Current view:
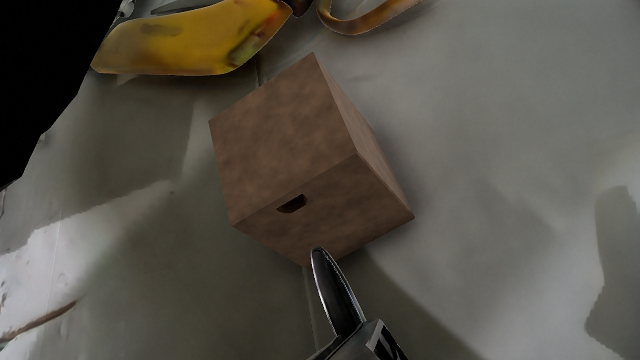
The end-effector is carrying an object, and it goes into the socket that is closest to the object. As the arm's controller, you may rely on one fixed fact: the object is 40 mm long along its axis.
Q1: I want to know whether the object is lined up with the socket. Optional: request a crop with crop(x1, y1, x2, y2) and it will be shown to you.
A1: crop(180, 60, 480, 360)
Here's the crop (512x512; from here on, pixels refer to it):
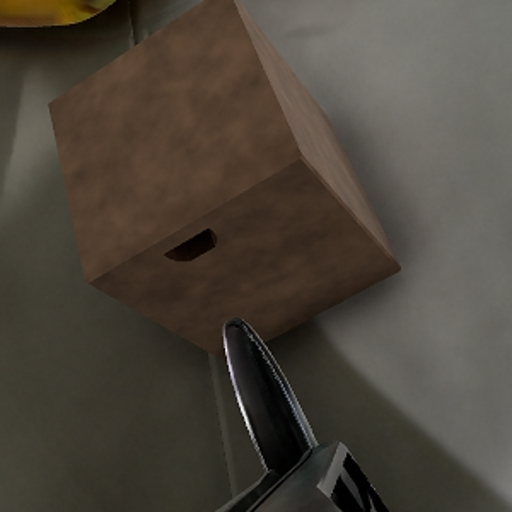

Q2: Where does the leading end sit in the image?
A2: (235, 320)

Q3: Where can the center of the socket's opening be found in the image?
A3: (194, 247)

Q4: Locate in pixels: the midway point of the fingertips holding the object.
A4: (314, 508)

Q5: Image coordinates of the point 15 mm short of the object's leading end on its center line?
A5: (280, 425)

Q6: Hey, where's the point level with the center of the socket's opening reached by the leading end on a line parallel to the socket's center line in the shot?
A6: (199, 211)

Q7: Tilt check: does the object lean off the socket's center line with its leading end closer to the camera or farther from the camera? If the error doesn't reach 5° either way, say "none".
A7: Closer

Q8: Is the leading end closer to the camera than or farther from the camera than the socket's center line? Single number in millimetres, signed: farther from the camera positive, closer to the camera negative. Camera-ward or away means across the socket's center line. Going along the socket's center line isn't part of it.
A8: -8.8

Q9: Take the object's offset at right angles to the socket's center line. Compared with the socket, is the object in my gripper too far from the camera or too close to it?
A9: It's too close to the camera.

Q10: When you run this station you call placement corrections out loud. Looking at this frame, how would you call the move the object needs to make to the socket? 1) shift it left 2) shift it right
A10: 1

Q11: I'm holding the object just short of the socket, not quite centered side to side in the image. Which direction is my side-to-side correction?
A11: Leftward.

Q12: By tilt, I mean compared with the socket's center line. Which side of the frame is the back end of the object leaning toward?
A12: Right

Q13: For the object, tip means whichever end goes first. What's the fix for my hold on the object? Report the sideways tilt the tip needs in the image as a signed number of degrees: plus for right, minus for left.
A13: 5°
